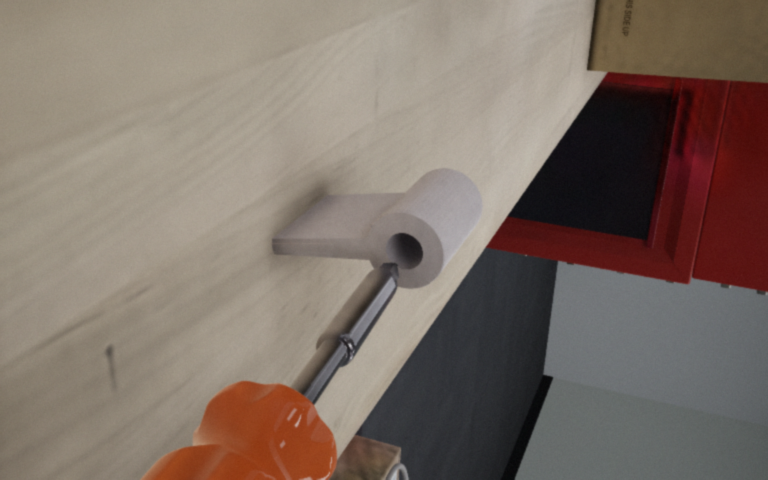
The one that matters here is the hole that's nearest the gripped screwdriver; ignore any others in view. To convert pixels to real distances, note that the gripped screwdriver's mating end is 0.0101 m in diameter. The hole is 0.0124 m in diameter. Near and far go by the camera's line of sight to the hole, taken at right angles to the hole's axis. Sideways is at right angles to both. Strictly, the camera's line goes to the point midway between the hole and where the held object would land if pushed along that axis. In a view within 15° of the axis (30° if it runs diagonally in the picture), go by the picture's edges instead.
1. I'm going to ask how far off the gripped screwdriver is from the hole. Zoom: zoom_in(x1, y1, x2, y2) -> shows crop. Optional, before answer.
zoom_in(330, 220, 440, 330)
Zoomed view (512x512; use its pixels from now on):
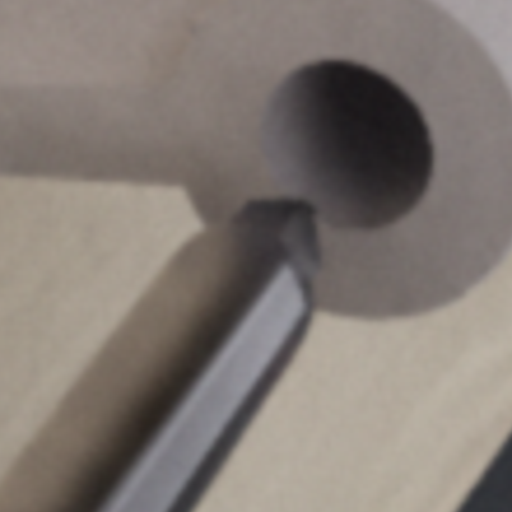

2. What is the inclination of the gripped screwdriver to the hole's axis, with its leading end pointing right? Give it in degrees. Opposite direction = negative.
-2

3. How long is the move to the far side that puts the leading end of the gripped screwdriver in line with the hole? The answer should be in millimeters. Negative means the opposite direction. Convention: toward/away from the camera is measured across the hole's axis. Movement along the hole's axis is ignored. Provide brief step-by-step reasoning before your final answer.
Leading end at (297, 214), hole at (345, 146)
Gap along the axis ≈ 4.0 mm
Pushed straight in, it lands at (317, 191)
Its miss has a component of 52.7 px to the far side
Scale that way ≈ 12.65 px/mm
Offset = 52.7 / 12.65 = 4.2 mm
Final answer: -4.2

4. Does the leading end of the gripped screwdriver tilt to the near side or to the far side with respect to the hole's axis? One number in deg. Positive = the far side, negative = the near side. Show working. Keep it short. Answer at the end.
If it were straight, the gripped screwdriver would be seen about 32° from end-on
It's seen about 25° from end-on
Its rear end leans 32 - 25 = 7° to the near side, so its leading end points to the far side
Final answer: 7

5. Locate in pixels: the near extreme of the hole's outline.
(398, 86)

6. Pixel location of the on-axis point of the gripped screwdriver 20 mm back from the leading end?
(219, 323)

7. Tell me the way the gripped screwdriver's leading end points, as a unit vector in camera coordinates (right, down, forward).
[0.25, -0.31, 0.92]

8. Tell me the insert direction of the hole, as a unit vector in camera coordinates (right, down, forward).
[0.36, -0.37, 0.86]

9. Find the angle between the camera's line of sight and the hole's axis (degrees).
31

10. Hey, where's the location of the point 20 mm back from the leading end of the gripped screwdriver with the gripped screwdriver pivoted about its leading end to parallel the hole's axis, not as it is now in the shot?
(186, 340)
